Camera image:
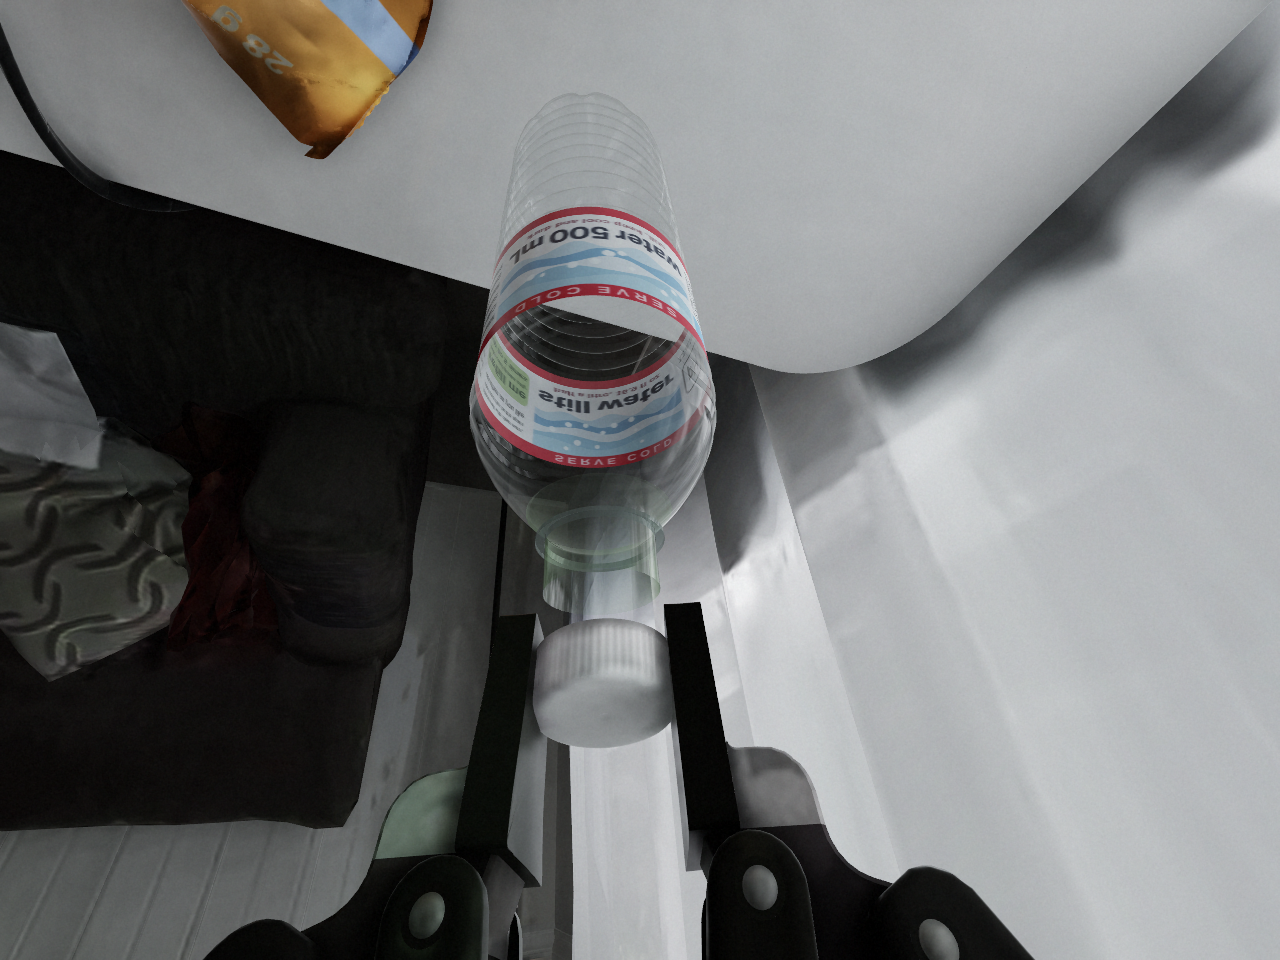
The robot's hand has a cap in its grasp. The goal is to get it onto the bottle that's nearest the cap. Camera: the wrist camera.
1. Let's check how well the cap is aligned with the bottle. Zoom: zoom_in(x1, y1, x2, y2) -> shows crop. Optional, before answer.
zoom_in(360, 500, 730, 870)
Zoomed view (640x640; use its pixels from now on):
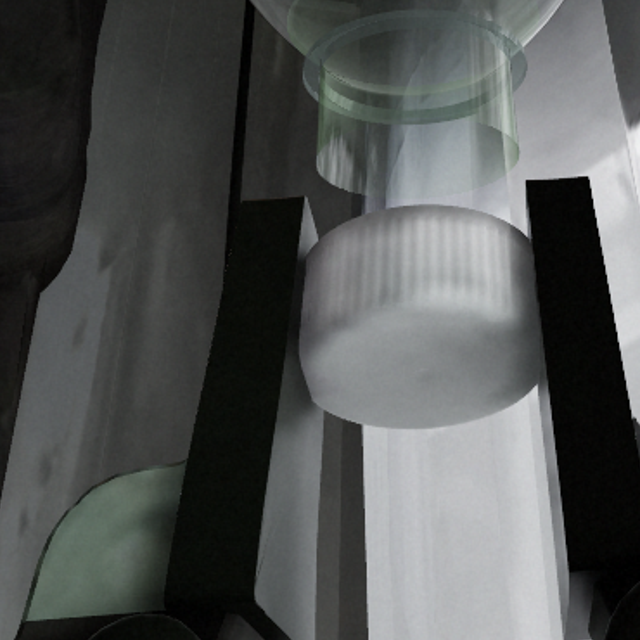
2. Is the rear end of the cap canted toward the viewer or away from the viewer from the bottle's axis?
Toward
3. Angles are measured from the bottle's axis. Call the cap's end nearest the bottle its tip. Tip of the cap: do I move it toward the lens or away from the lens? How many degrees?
Toward the lens, 16°
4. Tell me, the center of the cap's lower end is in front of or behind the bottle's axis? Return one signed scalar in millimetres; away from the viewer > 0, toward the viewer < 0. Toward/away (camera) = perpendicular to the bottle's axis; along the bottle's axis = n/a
+4.2
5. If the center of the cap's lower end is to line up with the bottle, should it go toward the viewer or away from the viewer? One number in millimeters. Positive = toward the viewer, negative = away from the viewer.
+4.2
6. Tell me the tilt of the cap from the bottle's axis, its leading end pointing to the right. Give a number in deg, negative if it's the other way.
+1
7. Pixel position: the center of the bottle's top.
[416, 78]
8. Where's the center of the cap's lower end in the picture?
[422, 278]
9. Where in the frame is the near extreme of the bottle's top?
[414, 19]
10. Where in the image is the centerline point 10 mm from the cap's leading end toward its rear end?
[423, 364]
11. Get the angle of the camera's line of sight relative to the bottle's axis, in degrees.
62°
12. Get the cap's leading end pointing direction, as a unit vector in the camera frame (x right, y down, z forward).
[-0.07, -0.62, 0.78]
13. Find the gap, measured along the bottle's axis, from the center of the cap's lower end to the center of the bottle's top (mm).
23.2 mm
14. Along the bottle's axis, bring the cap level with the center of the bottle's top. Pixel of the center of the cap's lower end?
[416, 94]
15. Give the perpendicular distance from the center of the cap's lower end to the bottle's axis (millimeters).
4.2 mm
